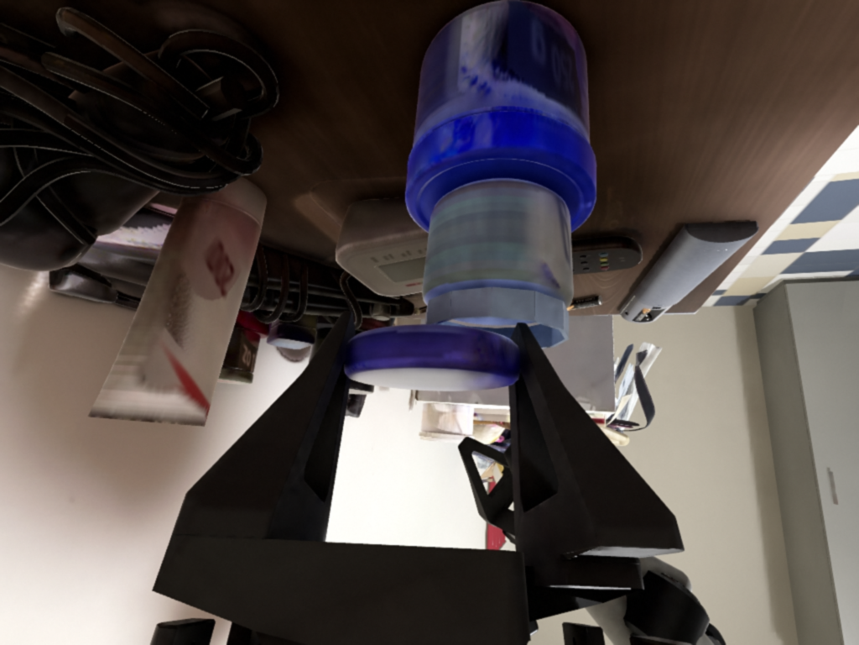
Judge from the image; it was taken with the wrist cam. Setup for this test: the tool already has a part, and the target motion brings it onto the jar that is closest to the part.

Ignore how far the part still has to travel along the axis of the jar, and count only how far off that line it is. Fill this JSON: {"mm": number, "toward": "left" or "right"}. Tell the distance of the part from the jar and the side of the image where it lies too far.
{"mm": 21.4, "toward": "left"}

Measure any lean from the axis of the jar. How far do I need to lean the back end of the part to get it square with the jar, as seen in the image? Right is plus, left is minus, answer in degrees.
-2.1°

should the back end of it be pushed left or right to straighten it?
left

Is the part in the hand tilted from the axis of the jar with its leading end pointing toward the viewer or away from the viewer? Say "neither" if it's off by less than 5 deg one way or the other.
neither

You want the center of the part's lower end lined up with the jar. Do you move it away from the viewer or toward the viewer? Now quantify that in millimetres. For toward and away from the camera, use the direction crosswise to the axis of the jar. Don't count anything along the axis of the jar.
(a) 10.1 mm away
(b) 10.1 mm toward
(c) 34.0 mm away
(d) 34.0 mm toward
a

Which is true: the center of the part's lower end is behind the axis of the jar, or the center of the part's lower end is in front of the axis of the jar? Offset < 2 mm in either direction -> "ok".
In front

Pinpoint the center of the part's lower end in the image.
x=434, y=344

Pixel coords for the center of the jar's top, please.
x=493, y=336

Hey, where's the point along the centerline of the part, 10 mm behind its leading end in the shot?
x=433, y=372

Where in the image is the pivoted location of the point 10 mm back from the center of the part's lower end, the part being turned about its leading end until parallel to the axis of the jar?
x=432, y=372

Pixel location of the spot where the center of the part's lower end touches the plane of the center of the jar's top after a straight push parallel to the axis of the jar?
x=435, y=326

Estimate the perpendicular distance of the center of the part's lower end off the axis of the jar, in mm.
23.7
